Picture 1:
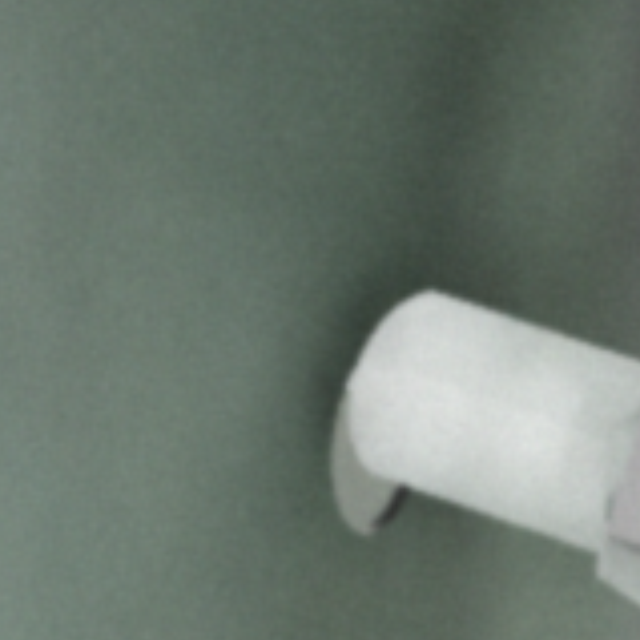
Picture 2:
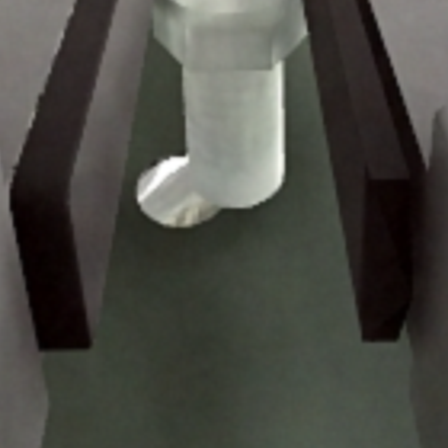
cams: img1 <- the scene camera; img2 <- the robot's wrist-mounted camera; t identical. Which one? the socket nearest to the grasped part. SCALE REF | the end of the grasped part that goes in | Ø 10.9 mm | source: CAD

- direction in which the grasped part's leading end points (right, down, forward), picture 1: [-0.81, -0.30, 0.50]
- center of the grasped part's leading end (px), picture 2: (236, 178)

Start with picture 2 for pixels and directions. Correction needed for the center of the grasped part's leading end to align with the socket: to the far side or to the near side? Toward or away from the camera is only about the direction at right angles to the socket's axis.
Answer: far side

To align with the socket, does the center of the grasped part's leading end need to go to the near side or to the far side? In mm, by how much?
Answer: far side, 2.5 mm
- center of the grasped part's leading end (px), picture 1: (397, 380)
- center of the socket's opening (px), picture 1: (378, 436)
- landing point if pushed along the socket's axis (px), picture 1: (340, 371)
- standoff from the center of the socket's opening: 3.7 mm
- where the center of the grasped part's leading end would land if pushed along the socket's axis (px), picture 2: (236, 200)
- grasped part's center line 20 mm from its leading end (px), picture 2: (230, 25)
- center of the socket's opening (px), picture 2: (183, 187)

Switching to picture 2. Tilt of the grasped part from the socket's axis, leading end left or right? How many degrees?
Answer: 0 degrees

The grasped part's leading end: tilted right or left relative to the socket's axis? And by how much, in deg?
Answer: 0 degrees
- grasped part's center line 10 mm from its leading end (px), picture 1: (543, 431)

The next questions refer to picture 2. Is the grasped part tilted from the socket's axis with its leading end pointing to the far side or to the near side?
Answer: near side

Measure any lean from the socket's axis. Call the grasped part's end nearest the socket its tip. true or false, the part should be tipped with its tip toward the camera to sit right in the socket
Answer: false

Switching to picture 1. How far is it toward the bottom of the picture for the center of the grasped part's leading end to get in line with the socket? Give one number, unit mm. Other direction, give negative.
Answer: 3.3
